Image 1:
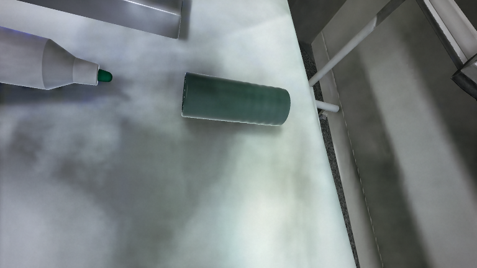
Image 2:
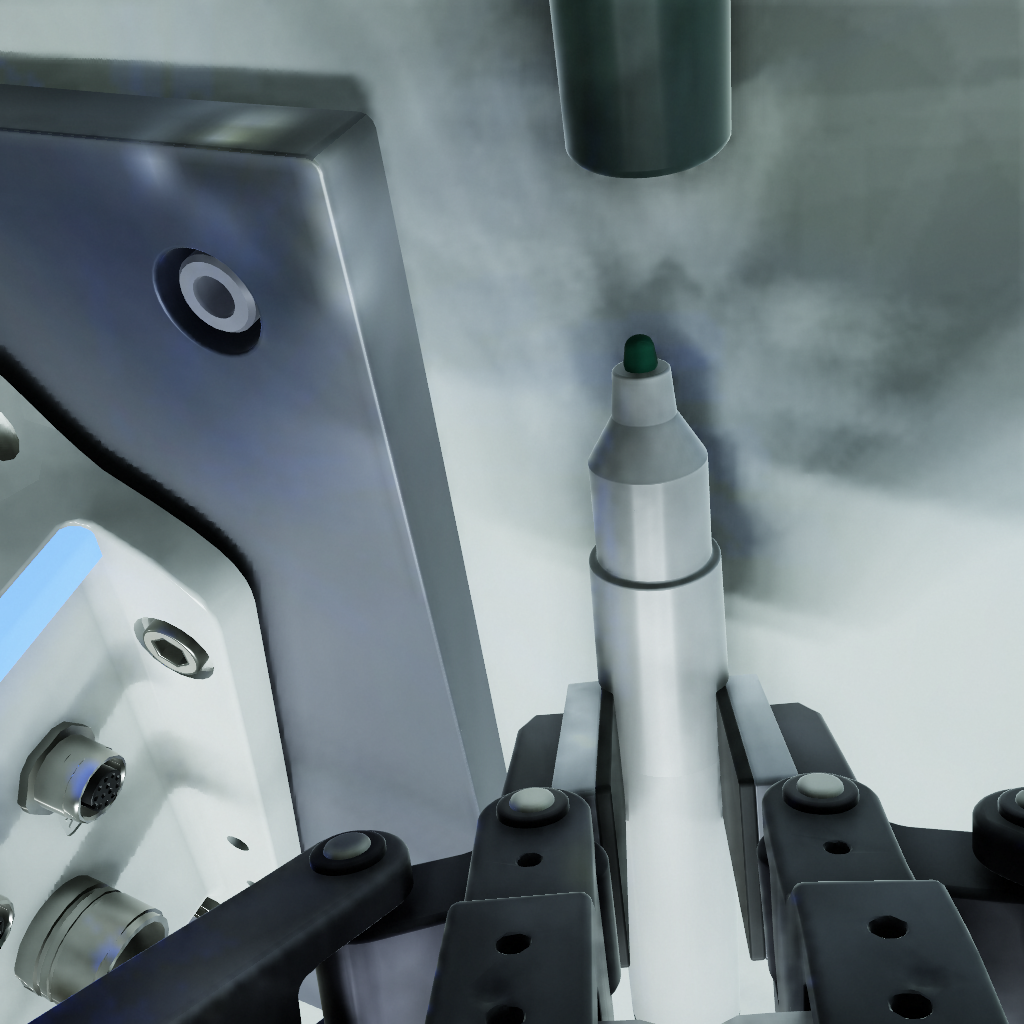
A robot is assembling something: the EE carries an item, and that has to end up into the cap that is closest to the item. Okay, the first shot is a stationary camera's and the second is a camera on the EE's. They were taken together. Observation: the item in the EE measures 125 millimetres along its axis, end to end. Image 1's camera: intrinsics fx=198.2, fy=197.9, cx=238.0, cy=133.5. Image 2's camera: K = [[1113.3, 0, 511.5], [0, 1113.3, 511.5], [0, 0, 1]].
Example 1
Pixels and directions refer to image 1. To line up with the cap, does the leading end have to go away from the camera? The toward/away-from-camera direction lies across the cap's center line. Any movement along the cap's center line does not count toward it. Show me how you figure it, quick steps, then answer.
Image 1: leading end at (112, 77), cap at (183, 94)
Image 2: leading end at (638, 335), cap at (647, 141)
Let g be the gap along the axis, d the offset away from image 1's camera, and s the offset downward in image 1
s ≈ -2.3 mm
In image 1 it looks 24.0 mm out along the axis: 1.0 g + 0.04 d = 24.0
In image 2 it looks 21.8 mm out along the axis: 0.91 g - 0.4 d - 0.11 s = 21.8
Solving: g = 24.0 mm, d = 0.7 mm
Answer: no

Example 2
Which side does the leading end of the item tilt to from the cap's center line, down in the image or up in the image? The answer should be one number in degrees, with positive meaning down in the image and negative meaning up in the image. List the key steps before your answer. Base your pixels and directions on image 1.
Leading end at (112, 77)
20 mm back along its center line: (31, 61)
If it were straight, that would be at (39, 67)
The difference has a component of 4.4 px up in the image
At about 3.43 px/mm, that's 4.4 / 3.43 = 1.3 mm
Its tail end leans asin(1.3 / 20) = 4° that way, so its leading end points down in the image
Answer: 4

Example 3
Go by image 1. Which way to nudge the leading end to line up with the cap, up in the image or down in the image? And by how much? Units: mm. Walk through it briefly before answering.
Leading end at (112, 77), cap at (183, 94)
Gap along the axis ≈ 24.0 mm
Pushed straight in, it lands at (184, 88)
Its miss has a component of 6.0 px up in the image
Scale that way ≈ 2.65 px/mm
Offset = 6.0 / 2.65 = 2.3 mm
Answer: down, 2.3 mm

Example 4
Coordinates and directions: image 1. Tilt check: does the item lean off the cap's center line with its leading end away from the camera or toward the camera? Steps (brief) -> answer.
If it were straight, the item would be seen about 105° from end-on
It's seen about 91° from end-on
Its tail end leans 105 - 91 = 14° toward the camera, so its leading end points away from the camera
Answer: away
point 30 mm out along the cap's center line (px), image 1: (90, 81)
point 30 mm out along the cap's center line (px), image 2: (661, 375)
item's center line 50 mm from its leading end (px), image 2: (662, 676)
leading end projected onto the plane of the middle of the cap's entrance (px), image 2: (624, 143)
